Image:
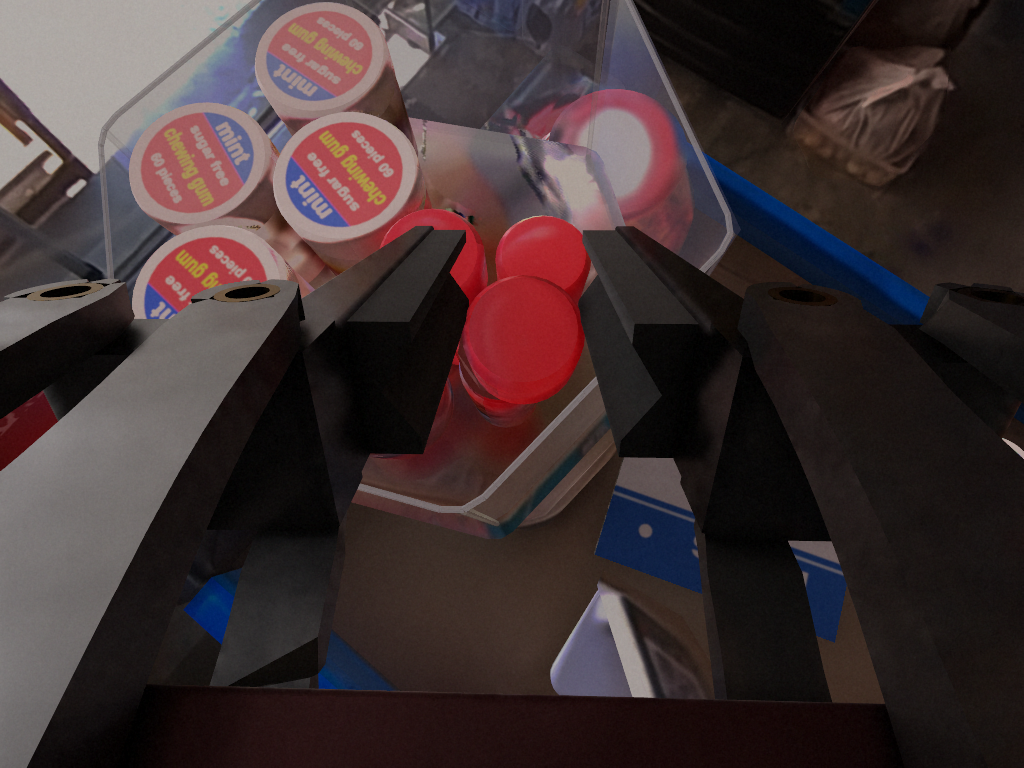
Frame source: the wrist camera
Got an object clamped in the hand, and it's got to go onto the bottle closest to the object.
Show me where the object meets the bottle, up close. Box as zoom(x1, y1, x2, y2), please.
zoom(350, 250, 600, 500)
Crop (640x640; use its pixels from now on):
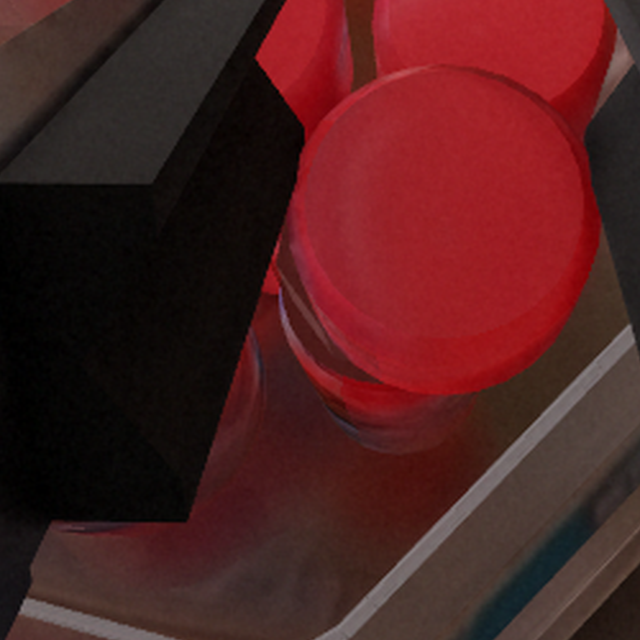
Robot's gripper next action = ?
Shift the object 6.7 mm left and 5.0 mm to the far side. Then guide it straight on.
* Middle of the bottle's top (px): (379, 240)
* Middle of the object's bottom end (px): (443, 259)
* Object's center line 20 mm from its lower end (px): (443, 199)
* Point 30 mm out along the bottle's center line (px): (365, 146)
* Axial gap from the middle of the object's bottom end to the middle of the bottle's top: 8.6 mm
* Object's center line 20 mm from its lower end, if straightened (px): (445, 199)
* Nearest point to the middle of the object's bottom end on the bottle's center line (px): (376, 217)
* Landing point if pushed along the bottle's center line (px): (442, 279)
